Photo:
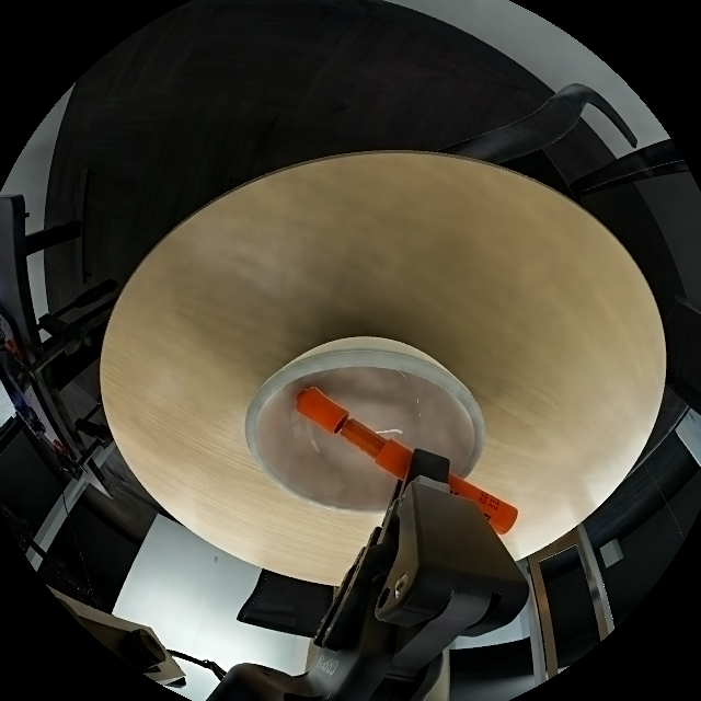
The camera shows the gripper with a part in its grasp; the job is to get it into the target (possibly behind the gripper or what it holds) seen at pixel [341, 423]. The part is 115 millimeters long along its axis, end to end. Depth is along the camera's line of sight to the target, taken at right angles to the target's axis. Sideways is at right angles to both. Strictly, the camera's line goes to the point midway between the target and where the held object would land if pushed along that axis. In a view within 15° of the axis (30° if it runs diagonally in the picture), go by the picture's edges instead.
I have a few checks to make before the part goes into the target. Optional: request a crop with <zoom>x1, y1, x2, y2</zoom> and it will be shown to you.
<zoom>300, 400, 410, 510</zoom>
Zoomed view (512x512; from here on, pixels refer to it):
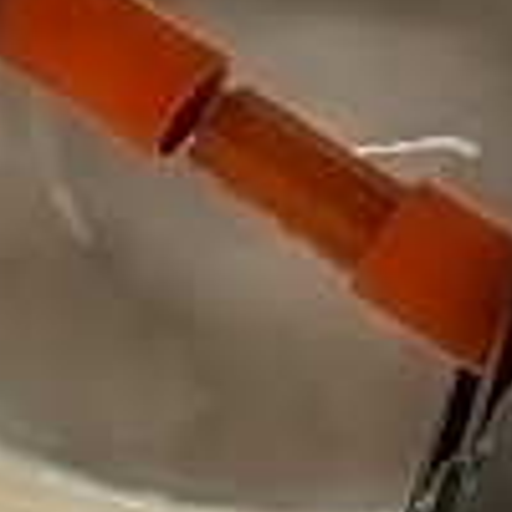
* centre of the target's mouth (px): [193, 110]
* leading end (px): [217, 127]
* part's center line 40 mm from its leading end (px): [475, 290]
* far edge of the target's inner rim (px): [203, 116]
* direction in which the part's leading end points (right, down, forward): [-0.79, -0.43, 0.44]
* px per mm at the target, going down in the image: 7.6
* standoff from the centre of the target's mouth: 3.2 mm
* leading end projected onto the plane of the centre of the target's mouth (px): [198, 114]
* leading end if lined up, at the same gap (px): [213, 123]
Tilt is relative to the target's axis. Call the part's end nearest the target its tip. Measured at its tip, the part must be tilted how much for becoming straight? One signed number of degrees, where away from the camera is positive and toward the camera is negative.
-7°
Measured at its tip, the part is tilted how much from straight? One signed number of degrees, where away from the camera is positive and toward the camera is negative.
+7°
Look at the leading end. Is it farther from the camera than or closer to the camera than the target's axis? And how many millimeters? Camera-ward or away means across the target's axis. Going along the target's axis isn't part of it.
Unclear from this view: somewhere between 3.0 mm closer and 10.0 mm farther. A closer look or another angle would help.
